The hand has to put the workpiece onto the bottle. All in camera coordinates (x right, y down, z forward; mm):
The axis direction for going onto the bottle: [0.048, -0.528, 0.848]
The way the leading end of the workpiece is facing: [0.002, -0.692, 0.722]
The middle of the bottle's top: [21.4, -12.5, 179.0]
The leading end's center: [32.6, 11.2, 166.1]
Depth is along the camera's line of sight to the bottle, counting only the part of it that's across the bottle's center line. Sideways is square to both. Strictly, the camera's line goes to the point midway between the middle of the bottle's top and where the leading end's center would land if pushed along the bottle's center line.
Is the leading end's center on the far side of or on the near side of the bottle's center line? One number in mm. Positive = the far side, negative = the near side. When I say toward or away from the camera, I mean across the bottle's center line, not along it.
15.6
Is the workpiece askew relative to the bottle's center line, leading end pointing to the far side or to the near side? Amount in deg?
near side, 12°
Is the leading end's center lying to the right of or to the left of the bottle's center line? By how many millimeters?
right, 9.2 mm
